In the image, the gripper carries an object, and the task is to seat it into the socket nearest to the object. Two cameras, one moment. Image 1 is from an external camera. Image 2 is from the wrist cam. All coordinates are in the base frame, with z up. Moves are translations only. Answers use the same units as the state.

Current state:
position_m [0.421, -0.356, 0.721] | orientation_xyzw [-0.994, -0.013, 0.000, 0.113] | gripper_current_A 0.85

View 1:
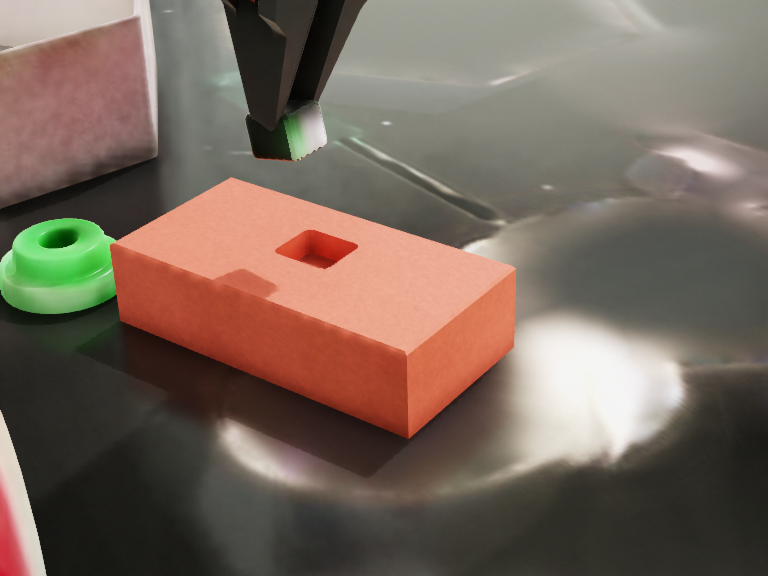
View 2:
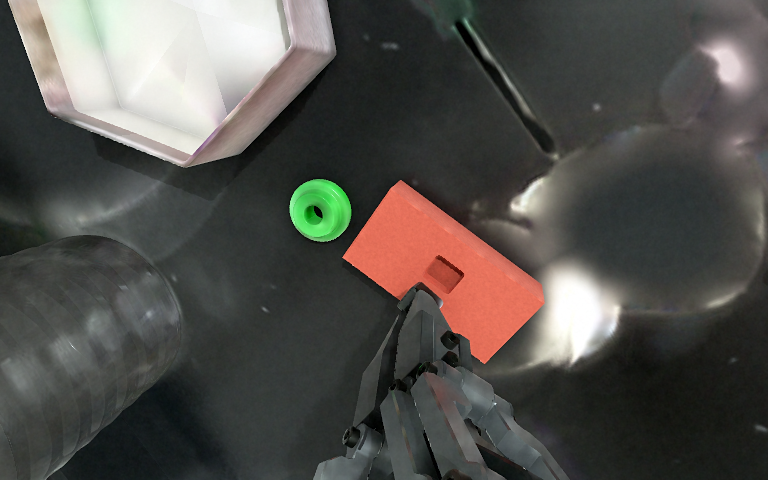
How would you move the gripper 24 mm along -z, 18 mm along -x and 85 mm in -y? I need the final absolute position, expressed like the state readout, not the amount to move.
[0.403, -0.441, 0.697]
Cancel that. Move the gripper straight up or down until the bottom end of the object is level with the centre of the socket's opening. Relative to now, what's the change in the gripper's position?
[0.000, 0.000, -0.026]
